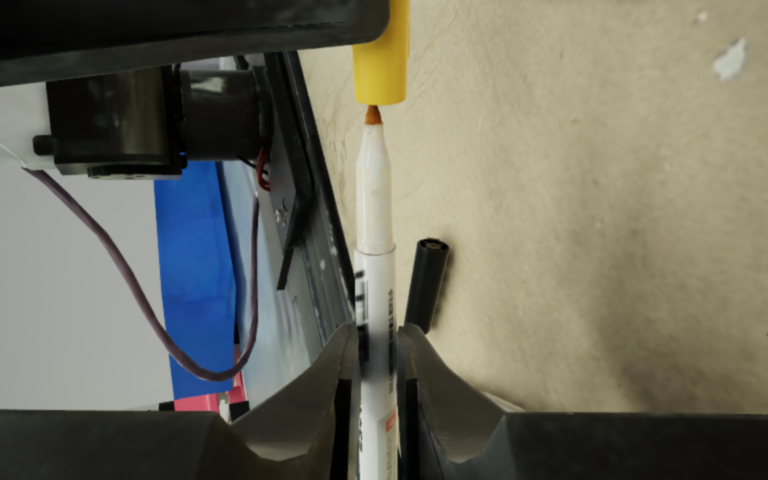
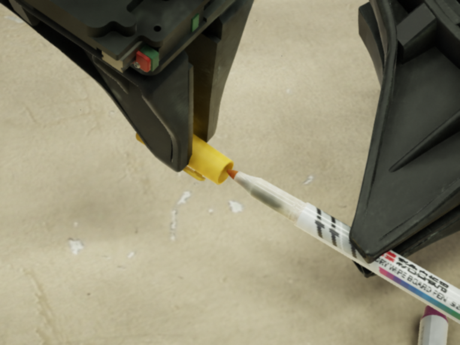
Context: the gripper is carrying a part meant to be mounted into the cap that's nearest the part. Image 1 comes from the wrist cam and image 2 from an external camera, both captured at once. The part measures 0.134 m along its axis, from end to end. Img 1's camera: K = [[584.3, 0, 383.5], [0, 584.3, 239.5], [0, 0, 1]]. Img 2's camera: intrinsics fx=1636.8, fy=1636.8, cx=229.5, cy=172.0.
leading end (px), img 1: [373, 101]
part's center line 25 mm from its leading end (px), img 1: [374, 211]
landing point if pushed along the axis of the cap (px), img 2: [226, 169]
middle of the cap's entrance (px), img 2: [225, 173]
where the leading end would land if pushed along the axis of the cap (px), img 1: [373, 99]
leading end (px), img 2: [227, 170]
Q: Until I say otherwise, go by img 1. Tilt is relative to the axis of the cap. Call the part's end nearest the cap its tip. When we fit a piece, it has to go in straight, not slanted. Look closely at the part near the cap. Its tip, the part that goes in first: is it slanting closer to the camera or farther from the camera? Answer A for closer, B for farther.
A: B
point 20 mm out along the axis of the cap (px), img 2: [267, 201]
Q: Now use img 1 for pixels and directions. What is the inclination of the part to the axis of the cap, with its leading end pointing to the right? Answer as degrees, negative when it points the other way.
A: 1
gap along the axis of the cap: 0 mm
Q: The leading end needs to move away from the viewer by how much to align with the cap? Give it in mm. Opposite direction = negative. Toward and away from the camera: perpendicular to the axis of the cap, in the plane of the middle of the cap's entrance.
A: 1
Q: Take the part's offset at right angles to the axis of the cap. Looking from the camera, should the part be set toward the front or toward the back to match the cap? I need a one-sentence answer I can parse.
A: It should be set toward the back.
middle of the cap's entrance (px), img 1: [380, 98]
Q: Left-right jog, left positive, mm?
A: -2 mm
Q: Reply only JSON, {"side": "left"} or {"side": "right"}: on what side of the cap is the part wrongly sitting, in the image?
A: {"side": "left"}
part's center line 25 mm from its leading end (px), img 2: [281, 202]
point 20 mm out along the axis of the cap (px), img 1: [382, 186]
